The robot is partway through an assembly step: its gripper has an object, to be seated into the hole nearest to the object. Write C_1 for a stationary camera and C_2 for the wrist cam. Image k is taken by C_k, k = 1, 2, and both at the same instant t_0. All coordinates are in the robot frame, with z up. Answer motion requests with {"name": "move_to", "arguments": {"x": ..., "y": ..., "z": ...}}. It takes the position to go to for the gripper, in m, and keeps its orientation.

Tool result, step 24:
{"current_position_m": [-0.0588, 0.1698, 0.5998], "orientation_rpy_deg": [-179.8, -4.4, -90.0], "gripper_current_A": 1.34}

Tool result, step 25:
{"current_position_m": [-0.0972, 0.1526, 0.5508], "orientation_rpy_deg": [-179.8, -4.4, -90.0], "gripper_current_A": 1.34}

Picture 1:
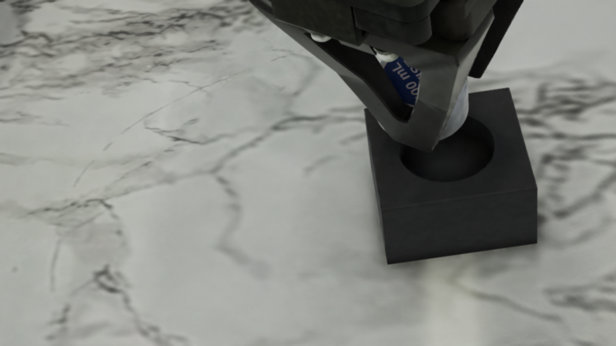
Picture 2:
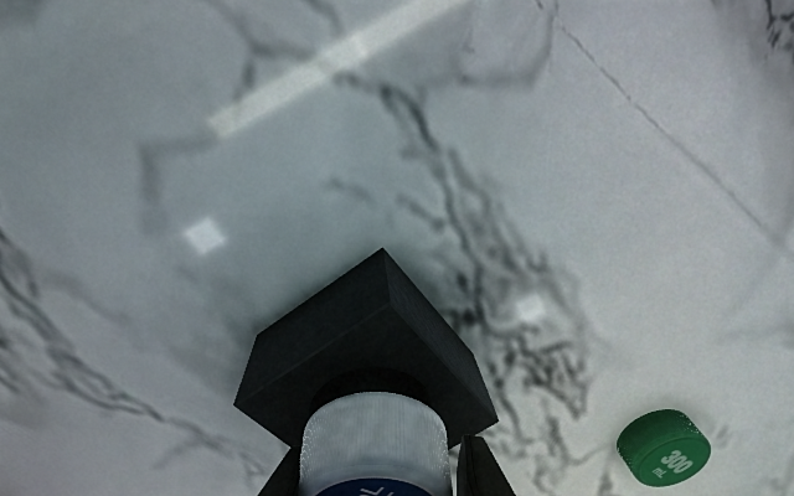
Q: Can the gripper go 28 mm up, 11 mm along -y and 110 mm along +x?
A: {"name": "move_to", "arguments": {"x": 0.0128, "y": 0.1416, "z": 0.5788}}
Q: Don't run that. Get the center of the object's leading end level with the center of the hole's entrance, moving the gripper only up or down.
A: {"name": "move_to", "arguments": {"x": -0.0972, "y": 0.1526, "z": 0.5367}}
